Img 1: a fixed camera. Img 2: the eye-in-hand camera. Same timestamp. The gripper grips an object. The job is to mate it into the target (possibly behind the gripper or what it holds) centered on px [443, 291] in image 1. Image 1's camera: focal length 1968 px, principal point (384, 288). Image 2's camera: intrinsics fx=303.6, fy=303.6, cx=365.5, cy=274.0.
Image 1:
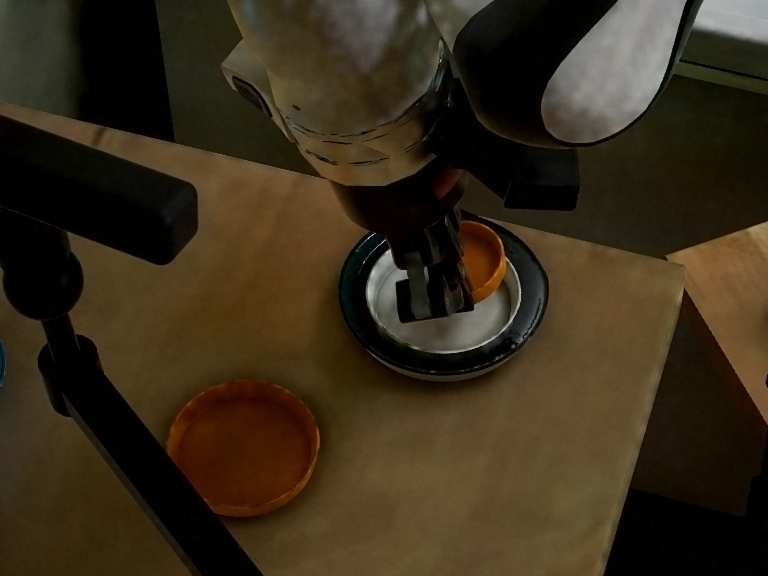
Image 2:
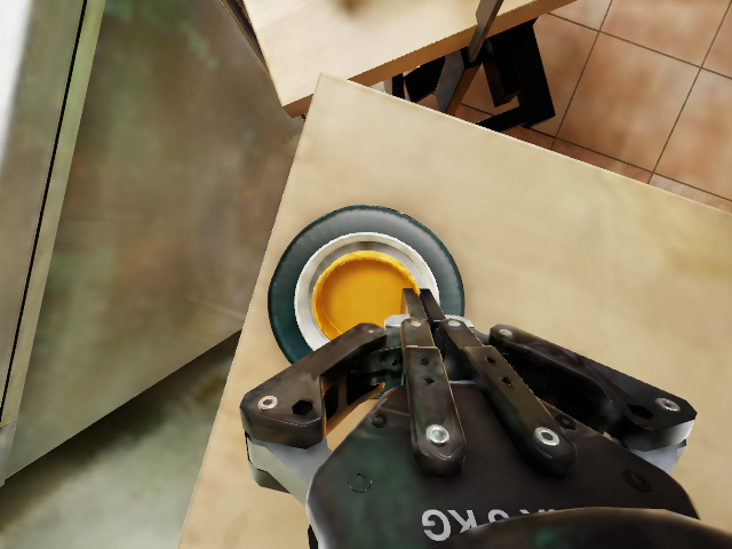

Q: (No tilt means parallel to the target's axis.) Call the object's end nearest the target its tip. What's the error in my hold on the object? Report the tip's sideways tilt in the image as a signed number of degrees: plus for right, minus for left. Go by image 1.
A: 13°
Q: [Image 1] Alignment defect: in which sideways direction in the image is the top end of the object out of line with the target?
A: Left
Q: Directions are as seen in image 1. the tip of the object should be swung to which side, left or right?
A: left
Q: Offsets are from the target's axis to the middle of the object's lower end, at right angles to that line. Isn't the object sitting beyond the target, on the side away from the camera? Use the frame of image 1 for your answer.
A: No
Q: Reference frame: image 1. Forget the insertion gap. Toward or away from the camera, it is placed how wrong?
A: Too much toward the camera
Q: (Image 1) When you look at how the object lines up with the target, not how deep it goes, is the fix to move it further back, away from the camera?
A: Yes
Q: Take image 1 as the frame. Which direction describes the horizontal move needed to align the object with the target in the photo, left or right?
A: Left
